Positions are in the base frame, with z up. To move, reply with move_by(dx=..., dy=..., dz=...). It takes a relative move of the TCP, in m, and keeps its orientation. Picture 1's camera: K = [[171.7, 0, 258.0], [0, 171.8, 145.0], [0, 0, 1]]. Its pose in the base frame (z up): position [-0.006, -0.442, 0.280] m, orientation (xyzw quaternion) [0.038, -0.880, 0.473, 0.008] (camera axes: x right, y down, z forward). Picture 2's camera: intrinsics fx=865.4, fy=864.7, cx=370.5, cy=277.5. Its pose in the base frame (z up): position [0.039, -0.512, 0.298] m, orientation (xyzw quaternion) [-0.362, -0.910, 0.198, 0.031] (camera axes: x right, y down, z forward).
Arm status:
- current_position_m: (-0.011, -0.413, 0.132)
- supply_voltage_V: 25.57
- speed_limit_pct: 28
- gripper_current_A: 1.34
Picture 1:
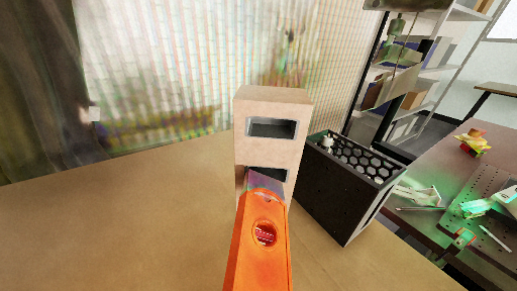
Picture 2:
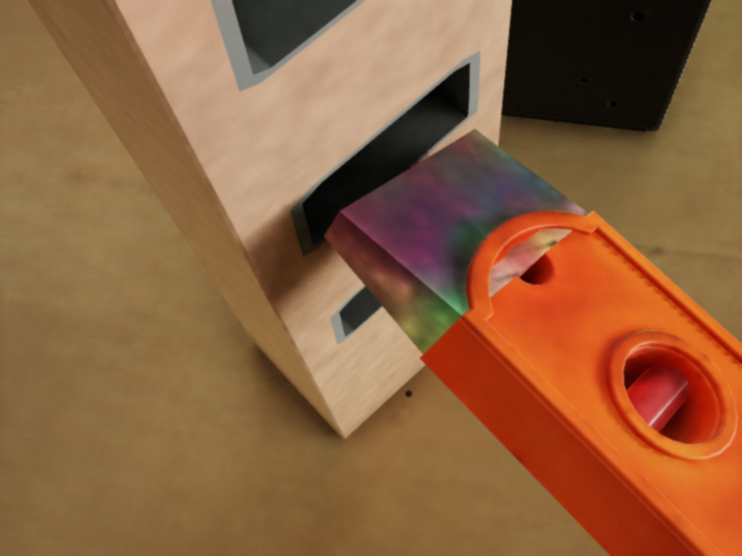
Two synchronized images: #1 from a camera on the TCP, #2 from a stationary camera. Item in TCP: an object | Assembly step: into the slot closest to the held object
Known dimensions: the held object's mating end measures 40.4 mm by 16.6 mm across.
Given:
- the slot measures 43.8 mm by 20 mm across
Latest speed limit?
28%
